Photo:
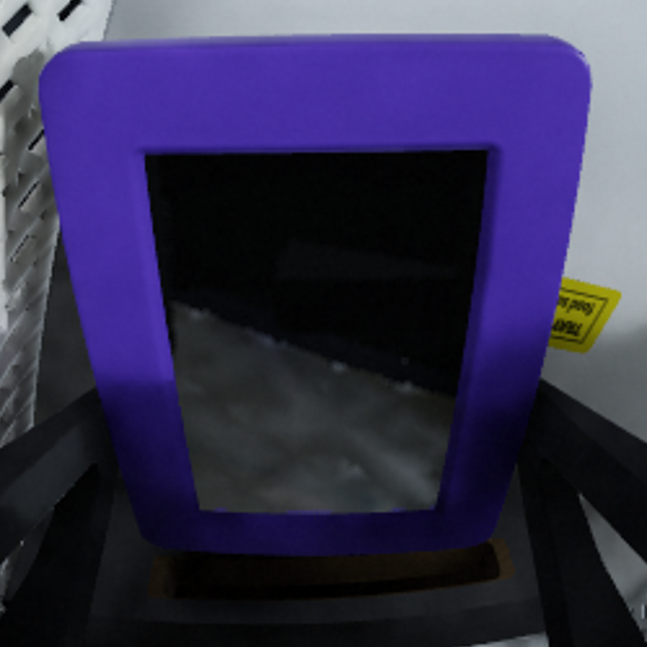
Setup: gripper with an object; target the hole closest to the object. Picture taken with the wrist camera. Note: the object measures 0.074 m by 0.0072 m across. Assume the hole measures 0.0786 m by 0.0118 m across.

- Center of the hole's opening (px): (332,577)
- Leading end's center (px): (317,544)
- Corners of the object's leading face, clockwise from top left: (157,524), (477,522), (483,548), (151,549)
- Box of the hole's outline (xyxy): [160, 540, 502, 596]
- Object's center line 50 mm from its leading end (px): (317,380)
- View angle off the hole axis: 31°
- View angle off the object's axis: 33°
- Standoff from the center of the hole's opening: 17.3 mm
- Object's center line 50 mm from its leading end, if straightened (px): (311,376)
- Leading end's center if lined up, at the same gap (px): (332,538)
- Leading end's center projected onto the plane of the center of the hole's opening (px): (318,583)
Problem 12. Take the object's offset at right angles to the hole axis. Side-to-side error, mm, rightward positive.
-3.2 mm
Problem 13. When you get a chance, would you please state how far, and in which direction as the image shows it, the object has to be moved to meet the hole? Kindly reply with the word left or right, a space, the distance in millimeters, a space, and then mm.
right 3.2 mm
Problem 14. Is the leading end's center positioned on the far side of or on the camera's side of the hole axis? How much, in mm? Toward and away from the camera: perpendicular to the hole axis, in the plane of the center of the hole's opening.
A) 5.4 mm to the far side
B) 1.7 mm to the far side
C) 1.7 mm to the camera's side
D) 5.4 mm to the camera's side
C
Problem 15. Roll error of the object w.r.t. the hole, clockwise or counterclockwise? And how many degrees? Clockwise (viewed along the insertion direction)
Clockwise, 2°
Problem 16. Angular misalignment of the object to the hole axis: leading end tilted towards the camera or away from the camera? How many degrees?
Away, 1°
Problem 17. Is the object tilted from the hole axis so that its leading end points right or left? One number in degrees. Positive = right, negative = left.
-1
